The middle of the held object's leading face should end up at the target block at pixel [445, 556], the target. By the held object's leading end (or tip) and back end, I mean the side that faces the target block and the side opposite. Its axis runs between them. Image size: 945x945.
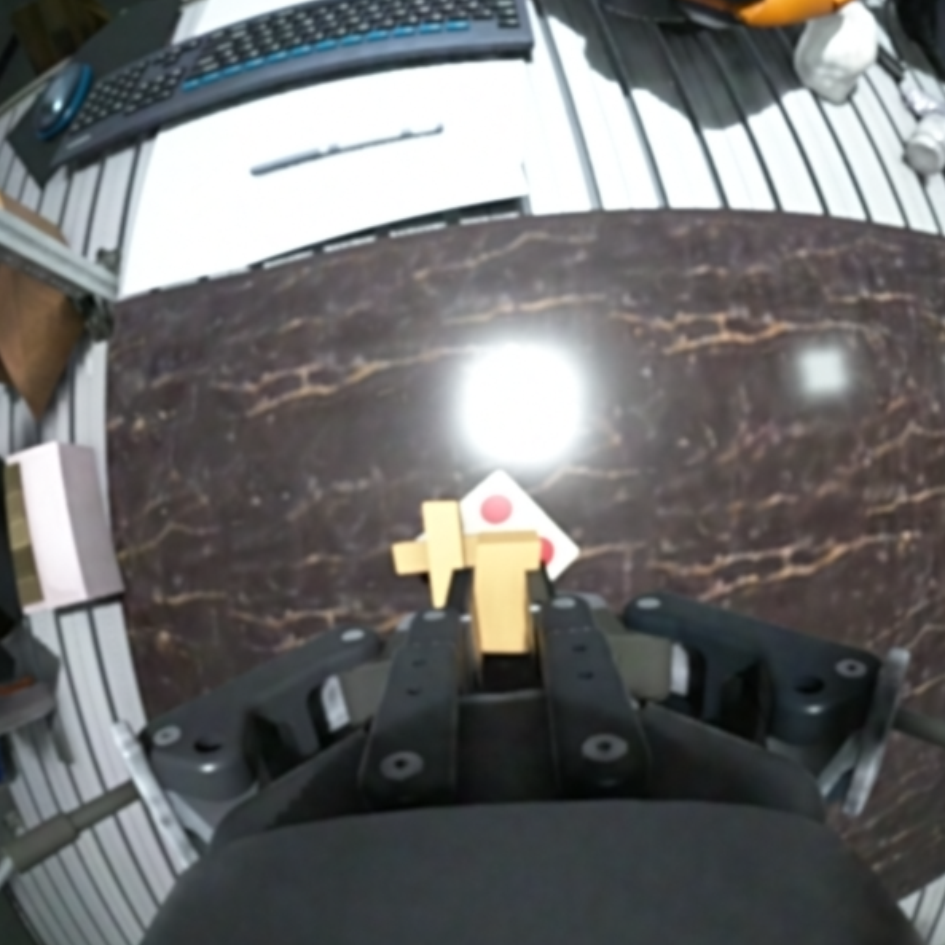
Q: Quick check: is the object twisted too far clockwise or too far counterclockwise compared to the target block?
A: clockwise

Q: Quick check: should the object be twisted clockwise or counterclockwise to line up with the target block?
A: counterclockwise

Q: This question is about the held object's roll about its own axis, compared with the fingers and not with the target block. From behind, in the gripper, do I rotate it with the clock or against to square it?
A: against

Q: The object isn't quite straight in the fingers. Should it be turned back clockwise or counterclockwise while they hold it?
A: It should be turned back counterclockwise, 9.6 degrees.

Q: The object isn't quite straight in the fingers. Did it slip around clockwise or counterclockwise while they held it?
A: It slipped around clockwise, 9.6 degrees.

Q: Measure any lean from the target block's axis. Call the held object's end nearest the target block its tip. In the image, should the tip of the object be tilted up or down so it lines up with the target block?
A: down

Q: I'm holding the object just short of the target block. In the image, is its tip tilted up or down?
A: Up

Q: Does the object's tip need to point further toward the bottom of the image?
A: Yes

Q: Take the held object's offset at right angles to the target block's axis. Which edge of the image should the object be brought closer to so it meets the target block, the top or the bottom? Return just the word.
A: top

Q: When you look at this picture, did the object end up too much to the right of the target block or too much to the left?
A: right
